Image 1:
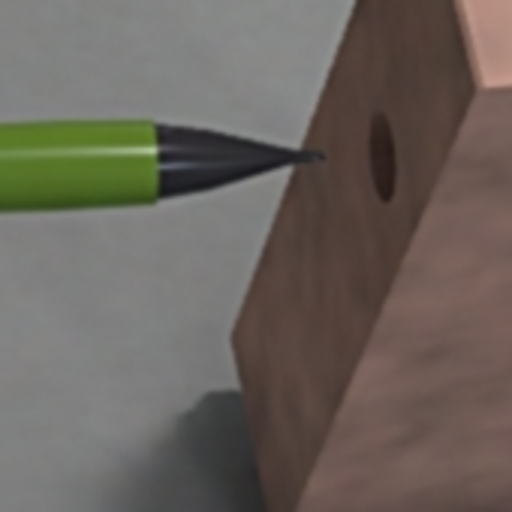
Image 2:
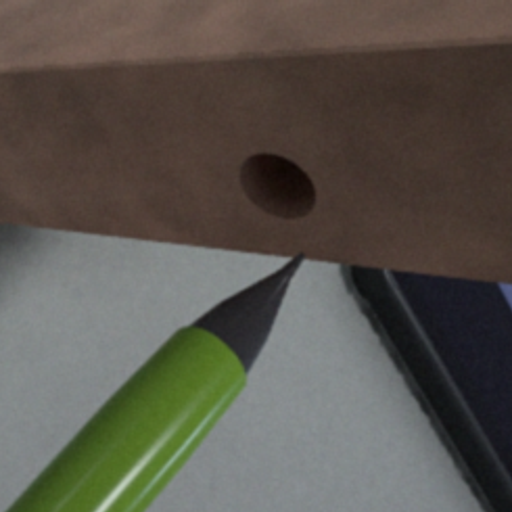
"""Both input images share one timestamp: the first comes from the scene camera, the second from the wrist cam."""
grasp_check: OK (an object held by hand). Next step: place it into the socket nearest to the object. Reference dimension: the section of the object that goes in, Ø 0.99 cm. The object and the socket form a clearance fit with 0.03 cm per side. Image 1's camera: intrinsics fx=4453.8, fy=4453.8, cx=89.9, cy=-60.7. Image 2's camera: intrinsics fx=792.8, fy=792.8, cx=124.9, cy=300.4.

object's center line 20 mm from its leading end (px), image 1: [144, 162]
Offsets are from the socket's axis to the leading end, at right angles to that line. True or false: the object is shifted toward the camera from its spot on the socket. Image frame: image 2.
True
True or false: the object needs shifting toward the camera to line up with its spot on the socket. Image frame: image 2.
False
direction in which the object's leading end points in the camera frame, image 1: [1.00, -0.04, 0.09]
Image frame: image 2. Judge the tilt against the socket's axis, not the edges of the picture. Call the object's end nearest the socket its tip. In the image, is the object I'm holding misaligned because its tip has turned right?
Yes
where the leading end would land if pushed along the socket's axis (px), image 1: [400, 149]
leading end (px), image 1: [325, 155]
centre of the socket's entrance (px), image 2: [276, 187]
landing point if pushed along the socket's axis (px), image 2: [331, 208]
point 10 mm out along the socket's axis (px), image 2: [240, 240]
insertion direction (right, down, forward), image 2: [0.52, -0.70, 0.48]
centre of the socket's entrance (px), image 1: [382, 156]
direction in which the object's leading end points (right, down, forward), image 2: [0.63, -0.62, 0.48]
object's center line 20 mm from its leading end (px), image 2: [203, 366]
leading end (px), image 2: [302, 255]
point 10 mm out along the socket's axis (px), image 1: [296, 164]
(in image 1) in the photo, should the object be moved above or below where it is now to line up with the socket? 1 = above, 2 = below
2
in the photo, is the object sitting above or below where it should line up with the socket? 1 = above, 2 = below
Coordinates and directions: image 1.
1
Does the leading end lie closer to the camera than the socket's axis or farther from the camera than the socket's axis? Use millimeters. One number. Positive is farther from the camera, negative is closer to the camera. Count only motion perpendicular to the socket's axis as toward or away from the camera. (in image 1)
-7
